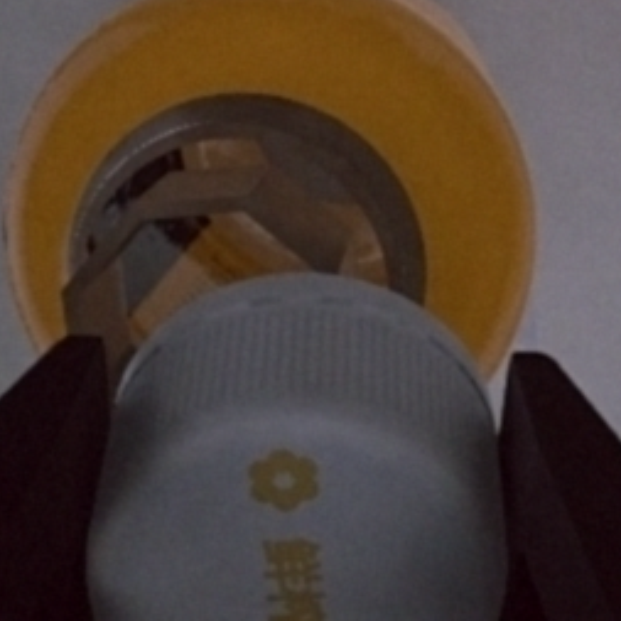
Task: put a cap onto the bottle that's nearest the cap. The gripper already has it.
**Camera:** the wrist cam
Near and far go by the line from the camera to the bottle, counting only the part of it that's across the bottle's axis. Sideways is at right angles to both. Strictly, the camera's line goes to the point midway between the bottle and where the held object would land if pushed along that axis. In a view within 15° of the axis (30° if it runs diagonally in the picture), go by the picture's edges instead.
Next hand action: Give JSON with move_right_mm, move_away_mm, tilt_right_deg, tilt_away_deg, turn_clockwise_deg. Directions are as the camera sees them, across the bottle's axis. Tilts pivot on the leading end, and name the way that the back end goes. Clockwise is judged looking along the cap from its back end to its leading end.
{"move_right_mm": -11.1, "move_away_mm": -2.1, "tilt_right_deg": -10, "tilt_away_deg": -12, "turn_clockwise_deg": 0}
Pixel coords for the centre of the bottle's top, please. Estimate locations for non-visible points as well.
x=205, y=337
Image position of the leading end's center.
x=304, y=438
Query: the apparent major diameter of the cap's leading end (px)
381 px
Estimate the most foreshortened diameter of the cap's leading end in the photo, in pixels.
318 px
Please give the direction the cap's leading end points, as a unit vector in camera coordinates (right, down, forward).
[-0.02, -0.42, 0.91]
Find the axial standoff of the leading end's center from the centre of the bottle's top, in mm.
7 mm
